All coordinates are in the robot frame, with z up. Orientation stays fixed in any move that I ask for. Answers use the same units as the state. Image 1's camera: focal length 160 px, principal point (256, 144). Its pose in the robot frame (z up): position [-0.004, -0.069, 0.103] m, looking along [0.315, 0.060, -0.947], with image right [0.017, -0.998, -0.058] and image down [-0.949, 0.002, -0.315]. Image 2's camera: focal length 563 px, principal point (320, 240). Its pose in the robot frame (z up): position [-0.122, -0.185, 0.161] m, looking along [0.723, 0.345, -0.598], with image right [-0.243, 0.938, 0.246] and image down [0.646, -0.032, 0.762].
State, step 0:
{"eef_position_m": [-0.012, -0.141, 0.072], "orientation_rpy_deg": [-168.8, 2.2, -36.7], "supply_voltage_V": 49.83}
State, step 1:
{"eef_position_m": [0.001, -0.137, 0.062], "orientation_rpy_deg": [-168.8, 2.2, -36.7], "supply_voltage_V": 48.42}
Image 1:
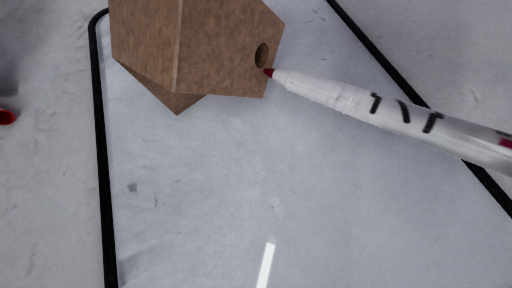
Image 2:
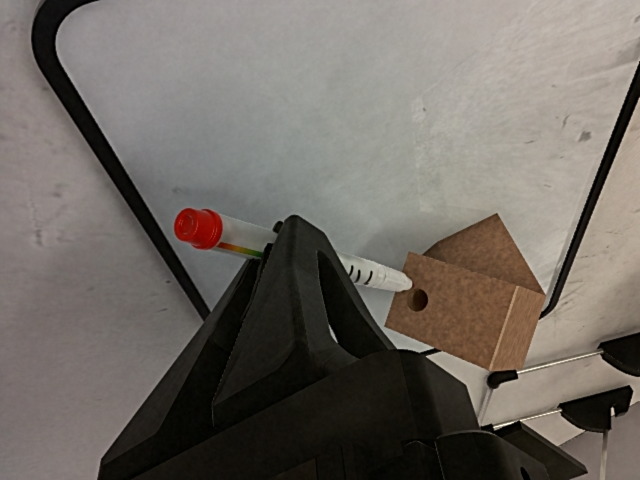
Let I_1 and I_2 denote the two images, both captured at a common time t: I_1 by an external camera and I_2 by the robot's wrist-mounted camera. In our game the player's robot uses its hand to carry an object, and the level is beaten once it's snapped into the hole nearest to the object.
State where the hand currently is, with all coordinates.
[0.001, -0.137, 0.062]

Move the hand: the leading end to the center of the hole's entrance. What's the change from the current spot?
[0.003, 0.001, 0.006]

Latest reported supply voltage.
48.42 V
